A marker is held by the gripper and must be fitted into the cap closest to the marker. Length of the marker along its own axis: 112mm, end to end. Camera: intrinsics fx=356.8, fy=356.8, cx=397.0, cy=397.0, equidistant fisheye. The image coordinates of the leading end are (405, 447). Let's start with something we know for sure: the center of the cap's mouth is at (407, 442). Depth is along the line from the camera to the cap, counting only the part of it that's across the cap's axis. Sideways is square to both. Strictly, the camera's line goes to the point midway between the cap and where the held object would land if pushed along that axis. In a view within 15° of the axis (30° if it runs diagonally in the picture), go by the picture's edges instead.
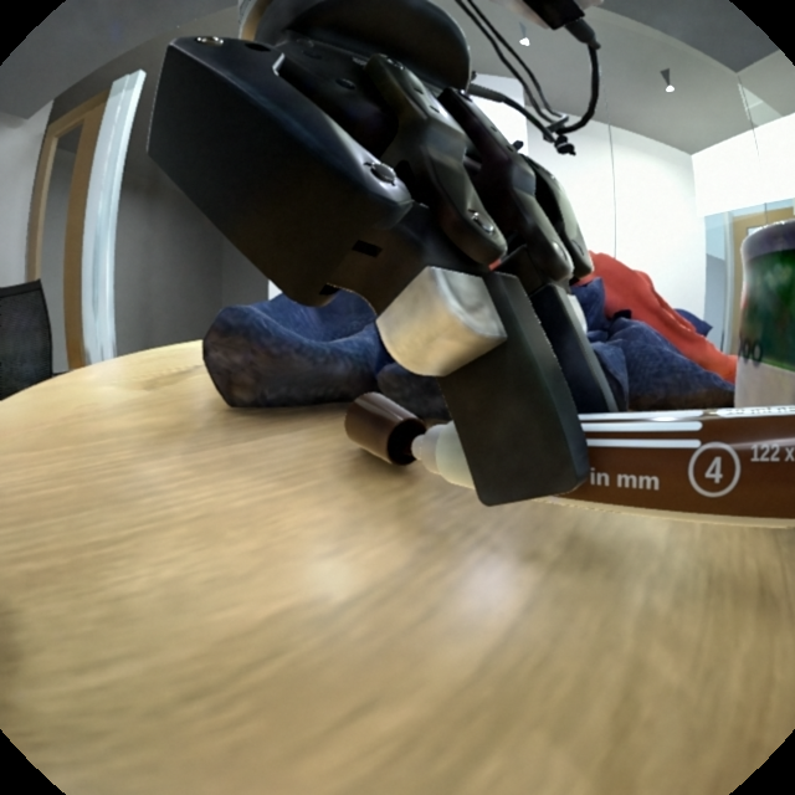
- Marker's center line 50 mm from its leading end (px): (568, 462)
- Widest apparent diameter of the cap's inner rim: 47 px
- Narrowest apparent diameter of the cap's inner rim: 35 px
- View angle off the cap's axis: 42°
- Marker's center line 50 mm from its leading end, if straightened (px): (552, 533)
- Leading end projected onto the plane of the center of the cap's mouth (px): (401, 445)
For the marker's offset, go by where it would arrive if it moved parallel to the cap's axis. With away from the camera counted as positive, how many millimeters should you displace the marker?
1 mm
